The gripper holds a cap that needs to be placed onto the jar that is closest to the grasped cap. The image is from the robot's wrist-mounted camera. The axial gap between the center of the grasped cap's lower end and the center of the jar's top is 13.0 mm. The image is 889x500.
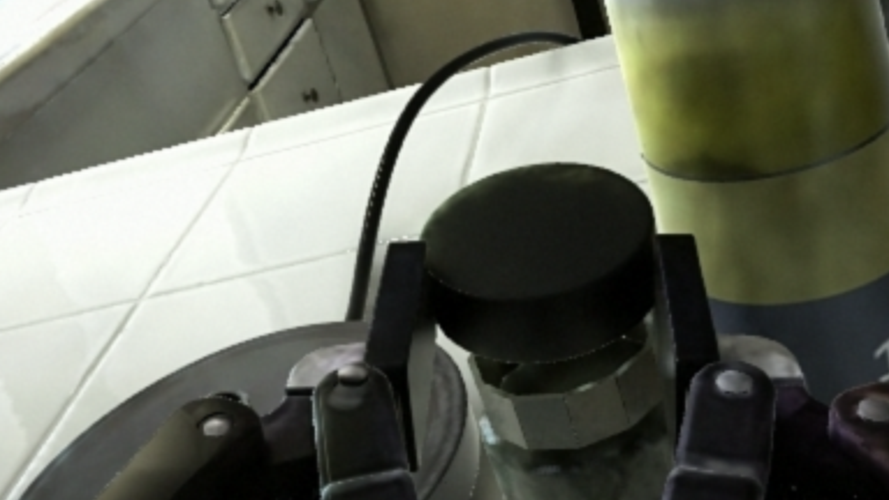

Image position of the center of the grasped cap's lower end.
[546, 286]

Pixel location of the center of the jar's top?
[563, 339]

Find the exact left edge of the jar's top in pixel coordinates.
[468, 368]

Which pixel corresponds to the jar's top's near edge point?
[580, 393]

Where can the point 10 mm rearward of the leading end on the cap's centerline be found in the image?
[536, 244]

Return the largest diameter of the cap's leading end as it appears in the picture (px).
234 px

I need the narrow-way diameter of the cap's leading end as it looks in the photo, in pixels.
141 px

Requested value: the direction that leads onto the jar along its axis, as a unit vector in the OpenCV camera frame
[0.29, 0.90, 0.33]

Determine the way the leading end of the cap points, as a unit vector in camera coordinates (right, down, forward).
[0.21, 0.85, 0.47]

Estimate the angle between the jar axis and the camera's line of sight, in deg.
59°

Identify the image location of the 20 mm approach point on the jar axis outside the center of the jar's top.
[535, 250]

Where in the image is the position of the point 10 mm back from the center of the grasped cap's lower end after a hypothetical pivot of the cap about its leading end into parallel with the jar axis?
[531, 241]

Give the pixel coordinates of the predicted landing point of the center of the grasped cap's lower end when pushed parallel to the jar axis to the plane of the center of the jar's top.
[564, 344]

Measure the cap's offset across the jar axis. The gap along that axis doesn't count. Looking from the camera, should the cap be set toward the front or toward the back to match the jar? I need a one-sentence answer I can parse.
It should be set toward the back.

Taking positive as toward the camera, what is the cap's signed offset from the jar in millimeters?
+1.9 mm

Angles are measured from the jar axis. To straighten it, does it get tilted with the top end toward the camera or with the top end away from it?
Top away

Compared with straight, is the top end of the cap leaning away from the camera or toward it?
Toward

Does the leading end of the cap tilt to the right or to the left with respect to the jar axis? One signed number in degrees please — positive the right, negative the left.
-4

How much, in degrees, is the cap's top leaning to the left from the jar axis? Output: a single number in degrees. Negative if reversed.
-4
